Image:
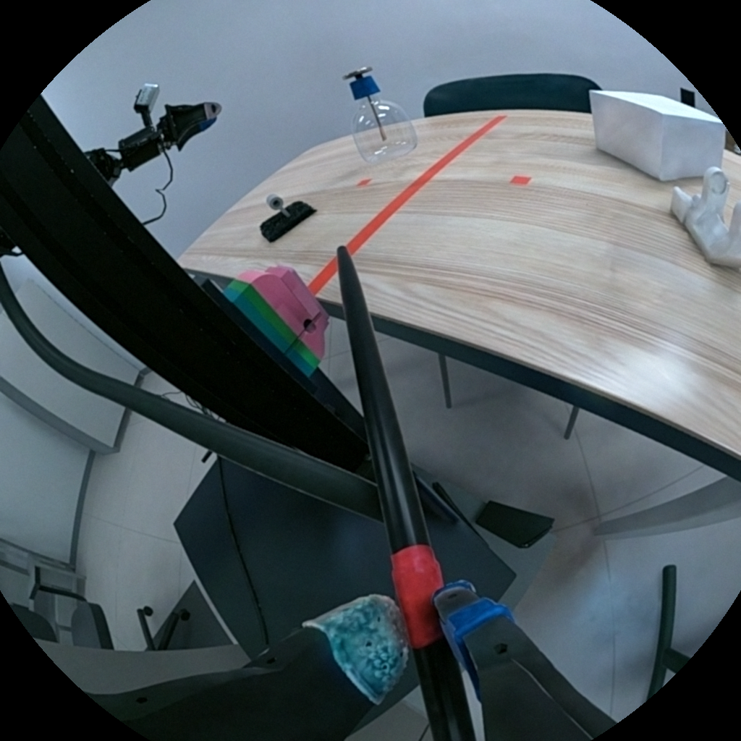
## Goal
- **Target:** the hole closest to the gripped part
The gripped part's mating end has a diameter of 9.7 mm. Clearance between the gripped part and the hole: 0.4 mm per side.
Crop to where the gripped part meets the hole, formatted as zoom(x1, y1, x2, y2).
zoom(260, 150, 410, 300)
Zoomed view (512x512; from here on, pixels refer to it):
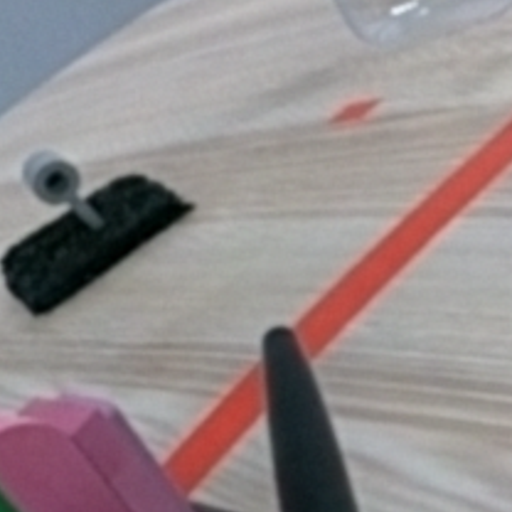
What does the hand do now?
Swing the gripped part's tail end 15° right and 7° up in the image, pivoting on its leading end. Shift the gripped part 4.3 mm left and 6.3 mm down in the image. Then slide it straight in.
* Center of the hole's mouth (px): [57, 183]
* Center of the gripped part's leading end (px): [279, 336]
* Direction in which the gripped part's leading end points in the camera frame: [-0.17, -0.76, 0.63]
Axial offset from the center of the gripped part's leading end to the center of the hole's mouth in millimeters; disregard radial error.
Unclear when looking along the axis: probably 219 to 263 mm. A look from the side would settle it.
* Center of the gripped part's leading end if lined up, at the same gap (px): [259, 370]
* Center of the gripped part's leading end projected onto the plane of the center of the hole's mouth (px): [65, 166]
